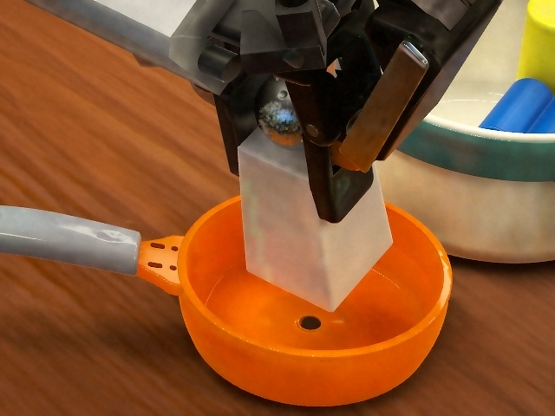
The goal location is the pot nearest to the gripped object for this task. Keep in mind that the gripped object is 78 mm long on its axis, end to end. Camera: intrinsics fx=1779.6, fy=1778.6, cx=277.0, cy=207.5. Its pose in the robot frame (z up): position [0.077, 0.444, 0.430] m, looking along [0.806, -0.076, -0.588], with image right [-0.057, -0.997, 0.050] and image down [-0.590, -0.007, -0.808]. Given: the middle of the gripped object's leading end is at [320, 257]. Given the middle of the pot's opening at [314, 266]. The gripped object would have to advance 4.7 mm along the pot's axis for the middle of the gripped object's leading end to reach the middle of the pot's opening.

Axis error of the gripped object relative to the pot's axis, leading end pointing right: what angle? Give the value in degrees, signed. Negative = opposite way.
9
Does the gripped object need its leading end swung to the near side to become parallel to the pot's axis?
yes
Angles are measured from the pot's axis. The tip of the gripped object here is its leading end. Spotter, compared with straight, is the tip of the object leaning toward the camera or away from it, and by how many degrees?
Away from the camera, 11°
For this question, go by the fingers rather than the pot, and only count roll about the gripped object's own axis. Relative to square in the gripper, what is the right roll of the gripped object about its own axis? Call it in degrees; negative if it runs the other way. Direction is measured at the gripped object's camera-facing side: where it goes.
1
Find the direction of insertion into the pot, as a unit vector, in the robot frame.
[0.00, 0.00, -1.00]
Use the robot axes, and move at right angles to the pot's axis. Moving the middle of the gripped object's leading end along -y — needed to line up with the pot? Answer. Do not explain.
no
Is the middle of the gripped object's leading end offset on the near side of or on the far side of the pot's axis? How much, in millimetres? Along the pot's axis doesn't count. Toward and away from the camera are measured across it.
near side, 1.6 mm
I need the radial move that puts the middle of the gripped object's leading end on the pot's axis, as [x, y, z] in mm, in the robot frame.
[1.7, 1.3, 0.0]
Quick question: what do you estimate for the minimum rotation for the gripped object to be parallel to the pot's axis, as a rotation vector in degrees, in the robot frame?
[10, 10, 0]
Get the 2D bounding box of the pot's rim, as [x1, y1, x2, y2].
[186, 191, 443, 349]
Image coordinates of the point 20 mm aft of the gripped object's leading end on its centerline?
[314, 216]
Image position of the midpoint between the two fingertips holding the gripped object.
[302, 179]
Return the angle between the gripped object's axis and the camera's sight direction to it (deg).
42°
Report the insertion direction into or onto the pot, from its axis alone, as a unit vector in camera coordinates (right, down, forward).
[-0.05, 0.81, 0.59]
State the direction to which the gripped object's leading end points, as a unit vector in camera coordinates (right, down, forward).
[0.12, 0.68, 0.72]
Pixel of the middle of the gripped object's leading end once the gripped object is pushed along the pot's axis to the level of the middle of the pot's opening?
[319, 269]
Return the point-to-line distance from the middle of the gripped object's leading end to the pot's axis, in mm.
2.2 mm
